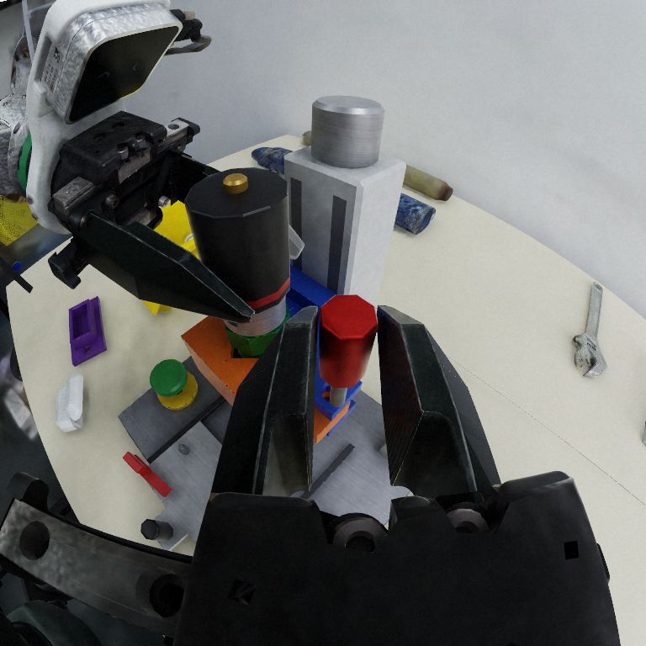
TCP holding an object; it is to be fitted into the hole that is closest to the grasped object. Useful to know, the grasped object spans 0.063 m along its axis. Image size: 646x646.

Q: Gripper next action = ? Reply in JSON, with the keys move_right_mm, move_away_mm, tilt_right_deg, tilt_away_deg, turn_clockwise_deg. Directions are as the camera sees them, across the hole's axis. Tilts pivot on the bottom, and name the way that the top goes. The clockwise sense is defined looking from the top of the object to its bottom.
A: {"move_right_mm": -3.5, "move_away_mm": 7.6, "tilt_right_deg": 1, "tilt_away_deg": 3, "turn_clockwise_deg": 0}
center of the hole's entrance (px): (330, 392)
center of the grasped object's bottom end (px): (336, 404)
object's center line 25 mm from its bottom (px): (340, 379)
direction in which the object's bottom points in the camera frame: [-0.01, 0.59, 0.81]
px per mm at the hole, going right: 2.2
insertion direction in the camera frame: [-0.04, 0.62, 0.78]
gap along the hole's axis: 4.5 mm
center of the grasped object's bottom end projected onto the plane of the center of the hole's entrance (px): (335, 408)
